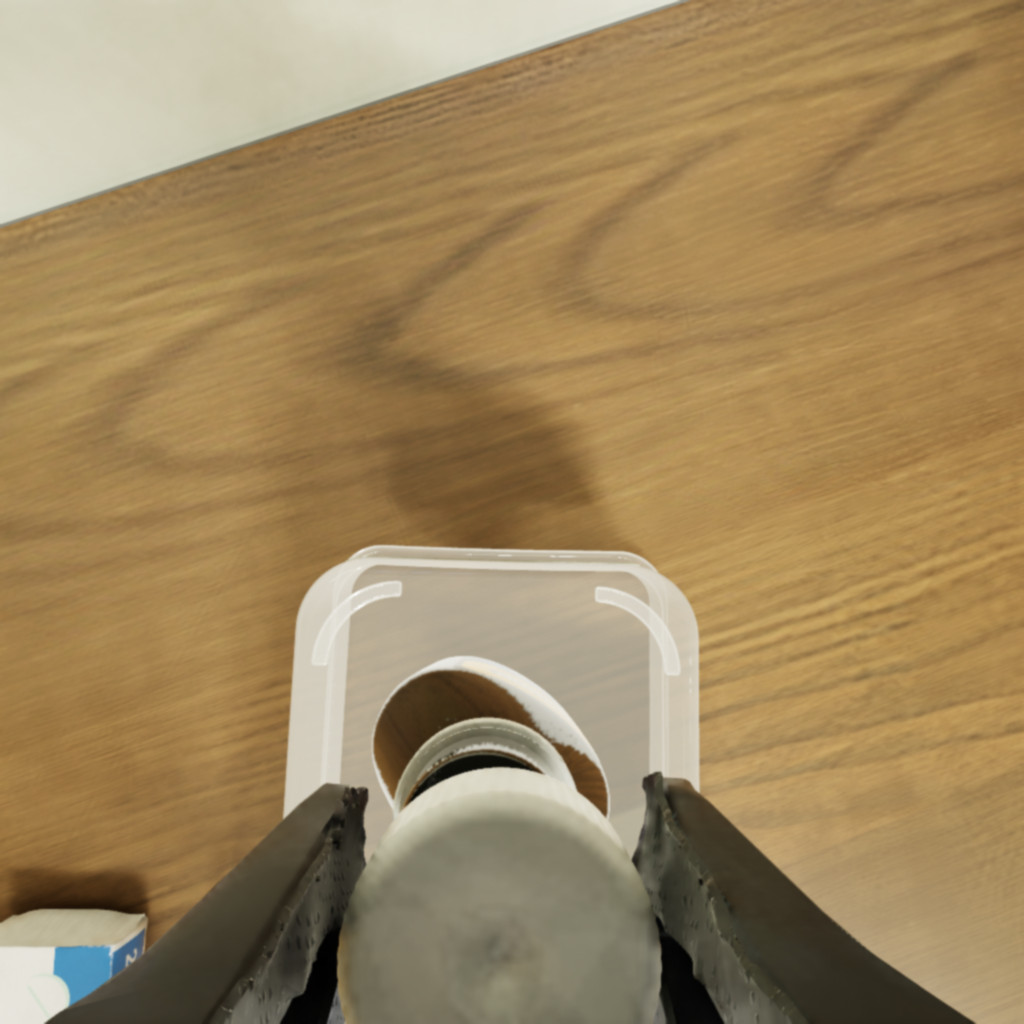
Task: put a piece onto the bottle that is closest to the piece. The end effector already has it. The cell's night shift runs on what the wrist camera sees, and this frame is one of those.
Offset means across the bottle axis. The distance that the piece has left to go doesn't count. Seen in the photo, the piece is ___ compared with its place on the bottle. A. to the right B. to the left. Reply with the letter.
A
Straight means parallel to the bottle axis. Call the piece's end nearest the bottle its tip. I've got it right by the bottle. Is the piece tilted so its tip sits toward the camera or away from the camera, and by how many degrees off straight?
Tip away from the camera, 2.8°
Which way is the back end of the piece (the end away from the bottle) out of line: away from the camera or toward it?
Toward it
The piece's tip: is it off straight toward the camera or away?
Away, by 2.8°.
